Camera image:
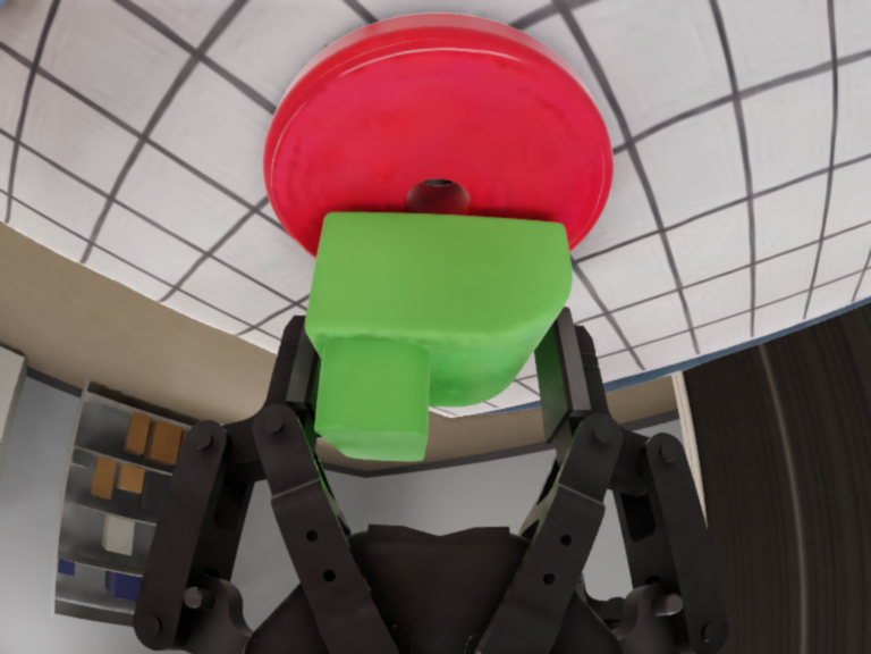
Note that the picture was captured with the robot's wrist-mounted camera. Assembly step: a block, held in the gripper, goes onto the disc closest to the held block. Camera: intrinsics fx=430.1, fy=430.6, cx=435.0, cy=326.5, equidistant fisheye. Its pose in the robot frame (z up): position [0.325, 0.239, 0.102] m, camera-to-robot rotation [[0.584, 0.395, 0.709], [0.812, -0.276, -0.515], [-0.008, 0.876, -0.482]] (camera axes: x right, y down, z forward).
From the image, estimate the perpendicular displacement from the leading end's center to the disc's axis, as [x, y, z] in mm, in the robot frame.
[-25.1, 16.8, 0.0]

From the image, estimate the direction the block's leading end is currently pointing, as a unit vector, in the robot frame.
[-0.05, 0.05, -1.00]

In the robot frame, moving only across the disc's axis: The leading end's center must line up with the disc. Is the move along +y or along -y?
+y

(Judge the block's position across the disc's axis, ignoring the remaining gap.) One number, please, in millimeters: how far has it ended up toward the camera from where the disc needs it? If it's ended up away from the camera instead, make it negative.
-30.2 mm

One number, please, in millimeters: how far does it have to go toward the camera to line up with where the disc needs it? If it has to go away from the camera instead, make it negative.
+30.2 mm

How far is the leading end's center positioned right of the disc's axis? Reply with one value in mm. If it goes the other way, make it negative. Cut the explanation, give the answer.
0.9

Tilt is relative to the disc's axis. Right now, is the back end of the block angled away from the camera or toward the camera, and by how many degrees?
Away from the camera, 4 degrees

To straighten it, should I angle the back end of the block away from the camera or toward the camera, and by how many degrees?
Toward the camera, 4 degrees

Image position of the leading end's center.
[440, 278]

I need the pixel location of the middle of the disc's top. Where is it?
[437, 203]

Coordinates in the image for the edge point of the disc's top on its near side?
[437, 40]

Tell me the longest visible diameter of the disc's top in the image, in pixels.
347

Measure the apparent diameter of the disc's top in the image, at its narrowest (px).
256

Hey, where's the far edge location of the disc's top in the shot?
[437, 298]

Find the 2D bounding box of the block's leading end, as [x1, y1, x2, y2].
[322, 211, 567, 324]

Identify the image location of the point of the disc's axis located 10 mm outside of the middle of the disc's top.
[437, 231]

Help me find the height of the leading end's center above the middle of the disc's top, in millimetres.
3.4

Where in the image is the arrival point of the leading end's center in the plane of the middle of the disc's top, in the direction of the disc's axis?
[440, 269]

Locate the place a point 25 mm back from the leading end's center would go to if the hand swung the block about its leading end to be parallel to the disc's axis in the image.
[440, 348]
